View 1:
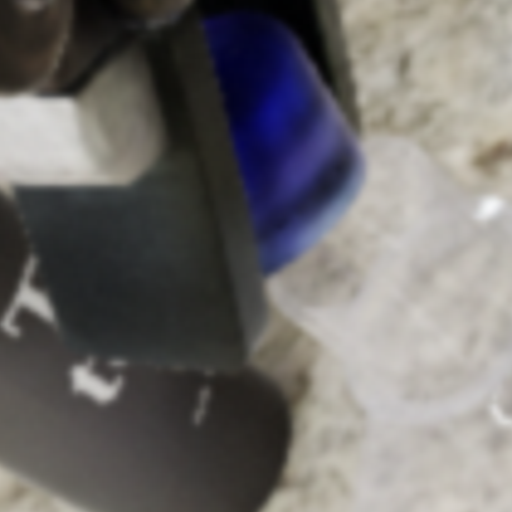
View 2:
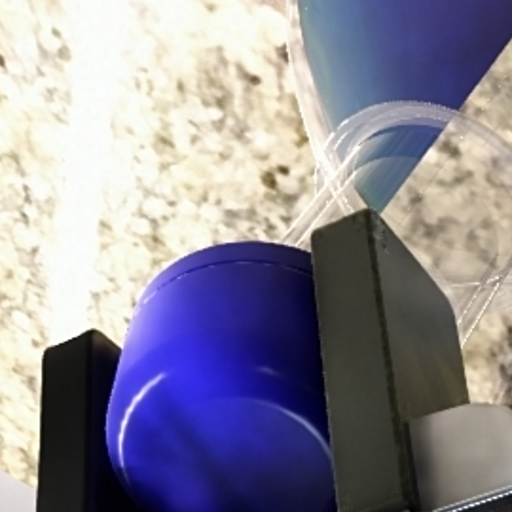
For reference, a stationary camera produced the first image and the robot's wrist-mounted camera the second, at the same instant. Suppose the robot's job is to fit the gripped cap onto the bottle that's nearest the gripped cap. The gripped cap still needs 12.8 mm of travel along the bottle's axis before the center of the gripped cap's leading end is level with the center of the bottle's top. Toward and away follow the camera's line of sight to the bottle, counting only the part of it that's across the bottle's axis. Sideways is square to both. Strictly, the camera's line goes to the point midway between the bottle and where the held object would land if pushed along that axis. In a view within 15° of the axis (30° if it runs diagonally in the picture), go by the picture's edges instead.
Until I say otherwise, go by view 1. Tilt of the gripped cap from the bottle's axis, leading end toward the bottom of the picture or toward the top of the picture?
down

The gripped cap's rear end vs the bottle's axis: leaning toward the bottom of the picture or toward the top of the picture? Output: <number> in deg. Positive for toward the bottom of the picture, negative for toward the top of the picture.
-19

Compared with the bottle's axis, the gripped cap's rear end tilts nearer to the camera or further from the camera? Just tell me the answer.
further

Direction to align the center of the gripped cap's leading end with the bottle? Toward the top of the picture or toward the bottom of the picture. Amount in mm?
up, 7 mm

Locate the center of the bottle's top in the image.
[347, 226]

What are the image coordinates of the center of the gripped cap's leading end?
[246, 223]

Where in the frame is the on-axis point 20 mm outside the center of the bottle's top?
[237, 136]

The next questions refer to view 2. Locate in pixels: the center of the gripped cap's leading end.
[260, 352]

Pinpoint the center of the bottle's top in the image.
[362, 307]

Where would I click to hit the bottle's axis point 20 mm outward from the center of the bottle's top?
[286, 412]

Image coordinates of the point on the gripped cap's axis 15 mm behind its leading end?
[245, 436]

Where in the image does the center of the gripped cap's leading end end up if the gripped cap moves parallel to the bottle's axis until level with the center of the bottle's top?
[308, 289]

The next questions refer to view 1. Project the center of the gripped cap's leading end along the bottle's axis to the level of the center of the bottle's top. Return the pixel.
[316, 277]

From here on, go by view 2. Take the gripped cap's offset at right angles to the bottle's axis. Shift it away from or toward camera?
Toward

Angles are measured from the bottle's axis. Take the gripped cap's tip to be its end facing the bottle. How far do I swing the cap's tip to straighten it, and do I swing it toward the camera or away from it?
15°, toward the camera

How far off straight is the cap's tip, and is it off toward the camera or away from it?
15°, away from the camera
